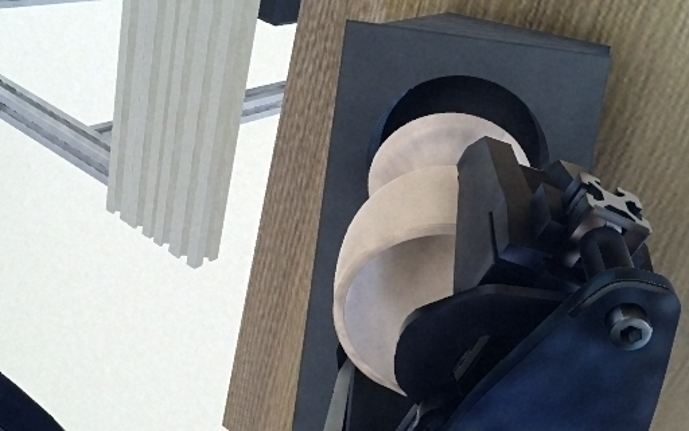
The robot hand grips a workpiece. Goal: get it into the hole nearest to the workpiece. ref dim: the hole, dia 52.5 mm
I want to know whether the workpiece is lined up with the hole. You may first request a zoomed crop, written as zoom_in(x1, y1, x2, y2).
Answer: zoom_in(260, 0, 590, 330)
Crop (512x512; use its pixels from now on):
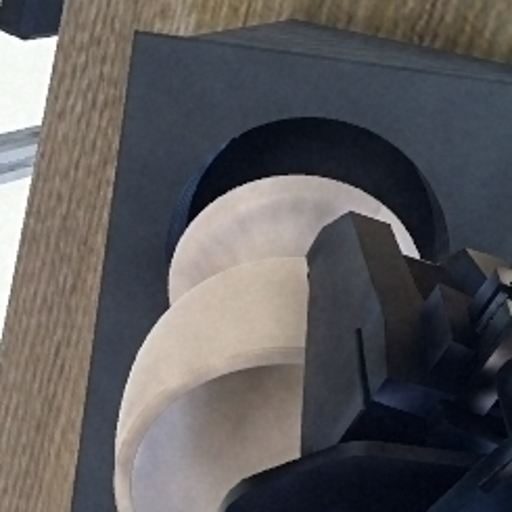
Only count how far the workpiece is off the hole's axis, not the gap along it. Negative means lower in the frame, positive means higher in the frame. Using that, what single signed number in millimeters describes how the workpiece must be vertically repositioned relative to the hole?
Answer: +2 mm
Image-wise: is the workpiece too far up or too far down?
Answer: Too far down
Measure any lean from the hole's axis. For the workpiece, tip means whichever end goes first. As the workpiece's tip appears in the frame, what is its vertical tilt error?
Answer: Tip tilted up
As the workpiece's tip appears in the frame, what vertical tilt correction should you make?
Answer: Tip tilted down
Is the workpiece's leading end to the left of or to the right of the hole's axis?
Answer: Left
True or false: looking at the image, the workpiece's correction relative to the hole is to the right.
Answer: True
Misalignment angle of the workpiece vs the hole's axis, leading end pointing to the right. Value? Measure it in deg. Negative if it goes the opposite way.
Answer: -1.6
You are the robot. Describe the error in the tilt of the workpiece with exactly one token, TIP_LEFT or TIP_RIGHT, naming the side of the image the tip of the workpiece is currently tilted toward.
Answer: TIP_LEFT
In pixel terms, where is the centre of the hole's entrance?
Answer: (304, 260)
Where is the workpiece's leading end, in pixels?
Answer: (294, 286)
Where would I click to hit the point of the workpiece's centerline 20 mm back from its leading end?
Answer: (293, 349)
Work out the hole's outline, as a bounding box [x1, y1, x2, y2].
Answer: [165, 117, 450, 396]
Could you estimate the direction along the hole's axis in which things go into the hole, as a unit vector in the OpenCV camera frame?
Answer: [0.16, -0.20, 0.97]
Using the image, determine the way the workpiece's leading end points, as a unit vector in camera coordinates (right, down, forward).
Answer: [0.12, -0.52, 0.84]
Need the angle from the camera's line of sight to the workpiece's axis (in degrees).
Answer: 29.4
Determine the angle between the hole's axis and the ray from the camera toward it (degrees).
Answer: 8.2
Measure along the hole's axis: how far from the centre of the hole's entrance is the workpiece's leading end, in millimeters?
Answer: Unclear when looking along the axis: roughly 9 to 33 mm. A side view would help.
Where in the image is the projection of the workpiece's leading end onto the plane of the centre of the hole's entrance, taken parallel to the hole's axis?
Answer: (297, 270)
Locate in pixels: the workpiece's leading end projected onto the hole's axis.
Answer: (302, 276)
